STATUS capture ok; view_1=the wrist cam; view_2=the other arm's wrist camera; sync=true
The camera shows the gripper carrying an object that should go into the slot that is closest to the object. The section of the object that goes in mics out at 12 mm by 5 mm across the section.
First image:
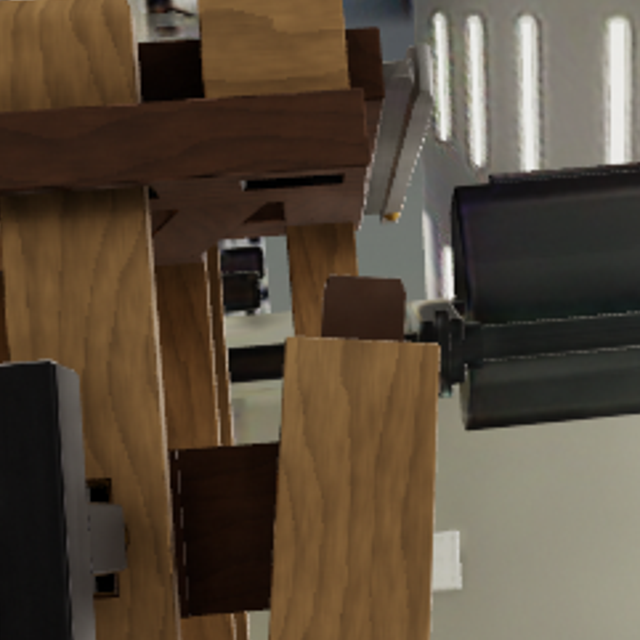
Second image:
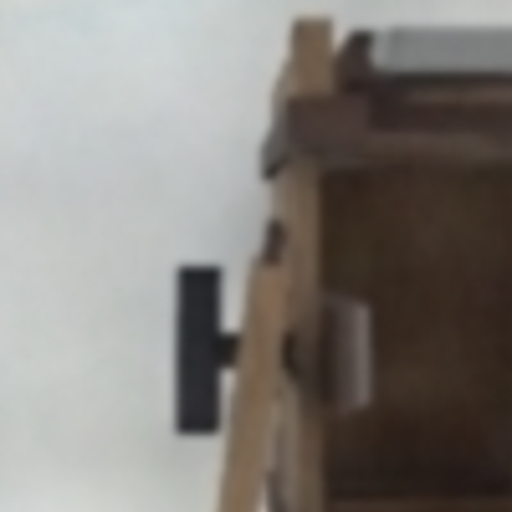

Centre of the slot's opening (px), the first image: (292, 182)
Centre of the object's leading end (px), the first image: (365, 279)
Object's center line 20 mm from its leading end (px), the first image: (359, 413)
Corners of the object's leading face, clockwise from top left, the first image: (326, 273), (404, 276), (403, 285), (326, 281)
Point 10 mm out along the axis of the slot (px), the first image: (298, 246)
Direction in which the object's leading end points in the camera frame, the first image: [0.04, -0.98, 0.19]
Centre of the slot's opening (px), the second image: (312, 149)
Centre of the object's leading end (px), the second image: (276, 220)
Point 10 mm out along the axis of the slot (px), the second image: (313, 190)
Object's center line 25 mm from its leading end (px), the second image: (262, 322)
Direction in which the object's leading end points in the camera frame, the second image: [0.13, -0.98, -0.13]
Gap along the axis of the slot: 17.5 mm
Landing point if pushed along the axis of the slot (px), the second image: (275, 146)
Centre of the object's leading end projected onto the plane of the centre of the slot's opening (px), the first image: (355, 162)

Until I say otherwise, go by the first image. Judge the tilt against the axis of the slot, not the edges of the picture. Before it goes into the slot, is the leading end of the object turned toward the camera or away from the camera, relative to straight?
away

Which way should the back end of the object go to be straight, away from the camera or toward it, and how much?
Away from the camera, 8.0 degrees.

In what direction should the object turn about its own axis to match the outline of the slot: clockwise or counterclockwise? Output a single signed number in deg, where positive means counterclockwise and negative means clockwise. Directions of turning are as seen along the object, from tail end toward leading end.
-0.7

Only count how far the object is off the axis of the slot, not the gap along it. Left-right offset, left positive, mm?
-9.7 mm

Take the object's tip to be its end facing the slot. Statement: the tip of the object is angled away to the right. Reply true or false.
true

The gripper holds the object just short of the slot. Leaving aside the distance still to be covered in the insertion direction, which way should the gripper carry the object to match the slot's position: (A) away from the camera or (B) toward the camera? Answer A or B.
A
